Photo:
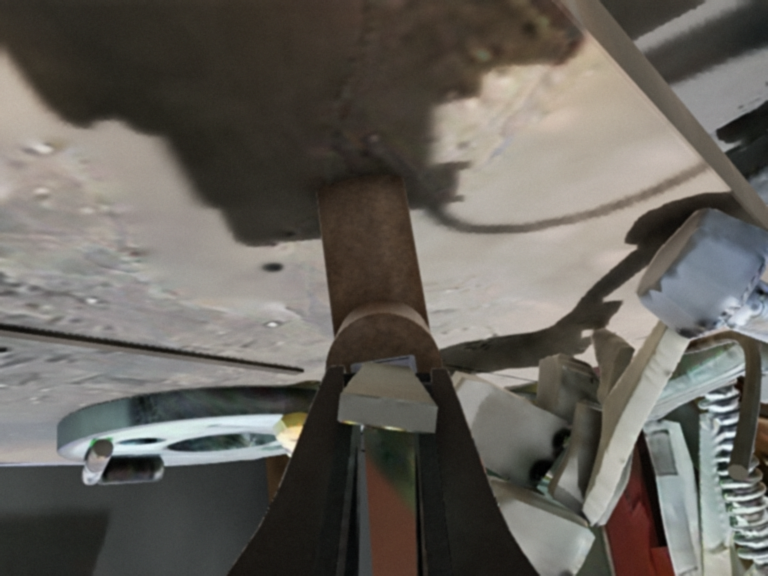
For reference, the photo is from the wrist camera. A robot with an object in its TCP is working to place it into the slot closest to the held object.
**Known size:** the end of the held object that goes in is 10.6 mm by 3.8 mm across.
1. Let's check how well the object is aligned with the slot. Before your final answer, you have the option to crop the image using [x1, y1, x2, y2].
[320, 320, 450, 450]
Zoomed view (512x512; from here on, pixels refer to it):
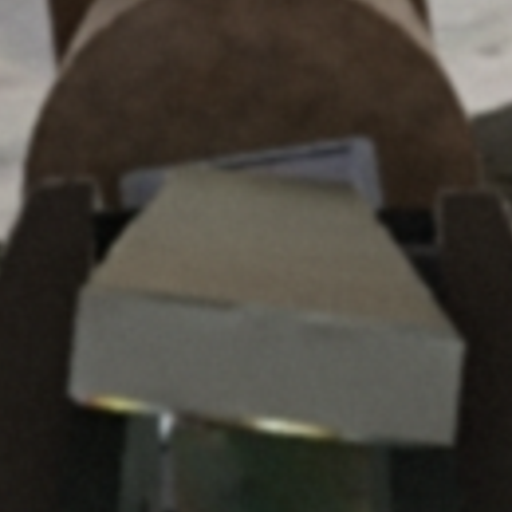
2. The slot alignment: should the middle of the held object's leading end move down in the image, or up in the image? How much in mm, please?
down, 0.3 mm
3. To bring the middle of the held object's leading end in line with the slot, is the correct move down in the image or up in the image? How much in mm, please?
down, 0.3 mm
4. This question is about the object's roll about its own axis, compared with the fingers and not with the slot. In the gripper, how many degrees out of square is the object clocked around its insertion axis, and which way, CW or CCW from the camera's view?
6° CW
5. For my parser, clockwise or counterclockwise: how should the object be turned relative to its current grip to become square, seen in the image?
counterclockwise
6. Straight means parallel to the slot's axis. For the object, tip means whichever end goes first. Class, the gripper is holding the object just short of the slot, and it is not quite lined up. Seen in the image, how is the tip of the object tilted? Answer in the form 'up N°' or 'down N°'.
down 6°
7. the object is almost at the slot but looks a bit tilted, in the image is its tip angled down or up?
its tip is angled down.
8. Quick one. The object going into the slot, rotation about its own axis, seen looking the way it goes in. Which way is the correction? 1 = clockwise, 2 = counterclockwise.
2
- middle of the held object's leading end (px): [261, 211]
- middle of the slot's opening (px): [252, 205]
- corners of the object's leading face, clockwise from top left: [171, 163], [360, 182], [352, 258], [163, 239]
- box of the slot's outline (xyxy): [135, 144, 369, 265]
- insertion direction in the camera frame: [0.00, -0.07, 1.00]
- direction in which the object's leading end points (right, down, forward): [0.00, 0.03, 1.00]
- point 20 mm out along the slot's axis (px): [253, 293]
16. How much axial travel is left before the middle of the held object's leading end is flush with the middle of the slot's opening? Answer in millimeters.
Unclear from nearly end-on: roughly 0 to 8 mm. A look from the side would help.
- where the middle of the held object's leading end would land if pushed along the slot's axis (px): [261, 199]
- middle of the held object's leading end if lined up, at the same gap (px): [252, 217]
